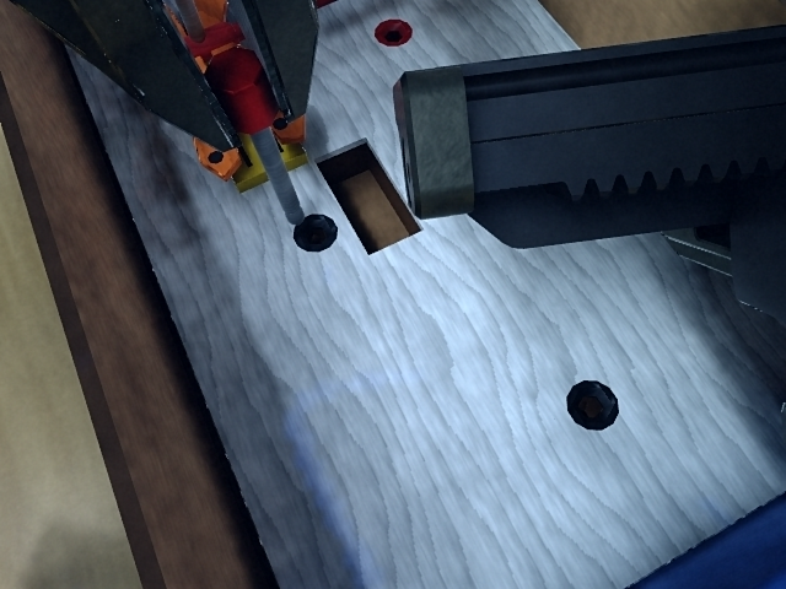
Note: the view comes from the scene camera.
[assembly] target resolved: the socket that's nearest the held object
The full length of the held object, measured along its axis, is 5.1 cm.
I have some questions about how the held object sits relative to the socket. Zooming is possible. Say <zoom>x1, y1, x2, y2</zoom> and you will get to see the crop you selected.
<zoom>210, 140, 360, 290</zoom>
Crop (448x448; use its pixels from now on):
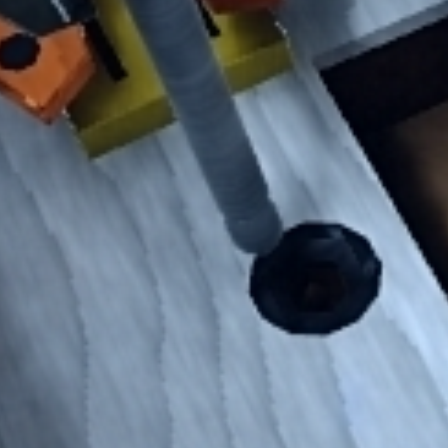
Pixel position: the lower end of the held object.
x=263, y=247
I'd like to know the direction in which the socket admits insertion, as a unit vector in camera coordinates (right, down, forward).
[0.03, 0.43, 0.90]
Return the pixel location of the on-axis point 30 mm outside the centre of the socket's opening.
x=247, y=25
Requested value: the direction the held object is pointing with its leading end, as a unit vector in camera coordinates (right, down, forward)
[0.06, 0.36, 0.93]
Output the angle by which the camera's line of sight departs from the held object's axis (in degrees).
29.8
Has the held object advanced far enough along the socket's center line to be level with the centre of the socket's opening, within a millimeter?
yes
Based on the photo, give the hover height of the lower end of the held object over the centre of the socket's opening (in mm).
0.8
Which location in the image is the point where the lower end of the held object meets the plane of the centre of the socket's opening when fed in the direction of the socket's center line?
x=265, y=253
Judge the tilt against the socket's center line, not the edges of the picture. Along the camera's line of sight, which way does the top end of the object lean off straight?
Toward the camera
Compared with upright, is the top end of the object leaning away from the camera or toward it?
toward
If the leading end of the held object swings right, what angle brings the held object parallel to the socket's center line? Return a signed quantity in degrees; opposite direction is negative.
-2.7
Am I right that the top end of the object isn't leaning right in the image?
Yes
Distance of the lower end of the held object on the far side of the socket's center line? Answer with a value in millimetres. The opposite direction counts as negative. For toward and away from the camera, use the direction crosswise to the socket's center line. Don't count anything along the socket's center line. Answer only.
3.4
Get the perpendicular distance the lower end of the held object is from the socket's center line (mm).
4.6
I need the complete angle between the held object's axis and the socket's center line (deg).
4.8
